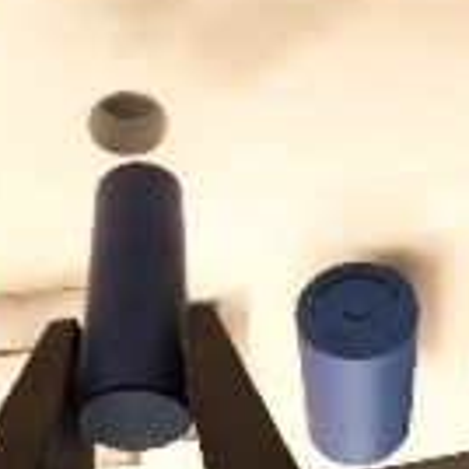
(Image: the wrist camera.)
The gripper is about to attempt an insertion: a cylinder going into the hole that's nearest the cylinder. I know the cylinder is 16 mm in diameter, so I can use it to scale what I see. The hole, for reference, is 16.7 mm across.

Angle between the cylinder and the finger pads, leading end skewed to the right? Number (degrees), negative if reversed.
0

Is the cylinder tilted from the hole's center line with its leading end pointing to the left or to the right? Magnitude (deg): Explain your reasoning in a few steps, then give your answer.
Leading end at [139, 195]
30 mm back along its center line: [136, 319]
If it were straight, that would be at [138, 324]
The difference has a component of 1.7 px to the left
At about 6.58 px/mm, that's 1.7 / 6.58 = 0.3 mm
Its rear end leans asin(0.3 / 30) = 1° that way, so its leading end points to the right
=> 1° right

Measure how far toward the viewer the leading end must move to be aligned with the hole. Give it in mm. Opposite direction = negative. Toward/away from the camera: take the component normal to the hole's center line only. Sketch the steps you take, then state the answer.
Leading end at [139, 195], hole at [127, 125]
Gap along the axis ≈ 26.2 mm
Pushed straight in, it lands at [139, 111]
Its miss has a component of 13.7 px toward the viewer
Scale that way ≈ 3.9 px/mm
Offset = 13.7 / 3.9 = 3.5 mm
=> -3.5

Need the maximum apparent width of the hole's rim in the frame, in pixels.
80

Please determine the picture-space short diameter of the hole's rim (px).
65

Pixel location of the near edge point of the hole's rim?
[128, 91]

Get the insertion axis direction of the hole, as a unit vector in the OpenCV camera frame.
[0.02, -0.58, 0.81]

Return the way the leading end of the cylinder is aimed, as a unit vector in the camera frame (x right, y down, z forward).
[0.03, -0.55, 0.83]

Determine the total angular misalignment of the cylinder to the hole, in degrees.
2
